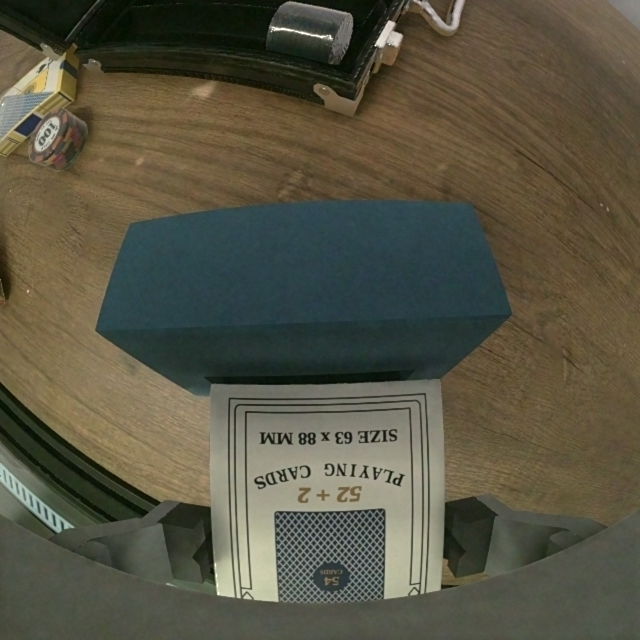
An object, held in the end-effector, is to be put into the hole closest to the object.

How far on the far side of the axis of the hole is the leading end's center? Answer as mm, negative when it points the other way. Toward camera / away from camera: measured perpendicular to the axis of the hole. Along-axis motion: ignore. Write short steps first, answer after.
Leading end at (325, 387), hole at (309, 383)
Gap along the axis ≈ 4.3 mm
Pushed straight in, it lands at (325, 373)
Its miss has a component of 10.1 px toward the camera
Scale that way ≈ 0.82 px/mm
Offset = 10.1 / 0.82 = 12.3 mm
Answer: -12.3
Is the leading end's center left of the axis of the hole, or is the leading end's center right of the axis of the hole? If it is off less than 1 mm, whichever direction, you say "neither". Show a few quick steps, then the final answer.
Leading end at (325, 387), hole at (309, 383)
Gap along the axis ≈ 4.3 mm
Pushed straight in, it lands at (325, 373)
Its miss has a component of 16.1 px right
Scale that way ≈ 3.17 px/mm
Offset = 16.1 / 3.17 = 5.1 mm
Answer: Right
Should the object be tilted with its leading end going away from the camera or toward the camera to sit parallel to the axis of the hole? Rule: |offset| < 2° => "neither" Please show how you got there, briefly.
If it were straight, the object would be seen about 77° from end-on
It's seen about 83° from end-on
Its rear end leans 83 - 77 = 6° away from the camera, so its leading end points toward the camera
Answer: Away
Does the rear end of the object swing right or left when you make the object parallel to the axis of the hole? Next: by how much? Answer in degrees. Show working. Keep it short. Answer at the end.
Leading end at (325, 387)
50 mm back along its center line: (328, 550)
If it were straight, that would be at (331, 556)
The difference has a component of 2.6 px left
At about 3.54 px/mm, that's 2.6 / 3.54 = 0.7 mm
Its rear end leans asin(0.7 / 50) = 1° that way, so its leading end points right
Answer: 1° right
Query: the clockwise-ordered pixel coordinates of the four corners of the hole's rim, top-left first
(202, 376), (415, 369), (400, 386), (223, 392)
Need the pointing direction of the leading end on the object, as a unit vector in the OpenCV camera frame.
[-0.02, -0.95, 0.33]
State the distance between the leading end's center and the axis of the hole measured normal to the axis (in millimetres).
13.3
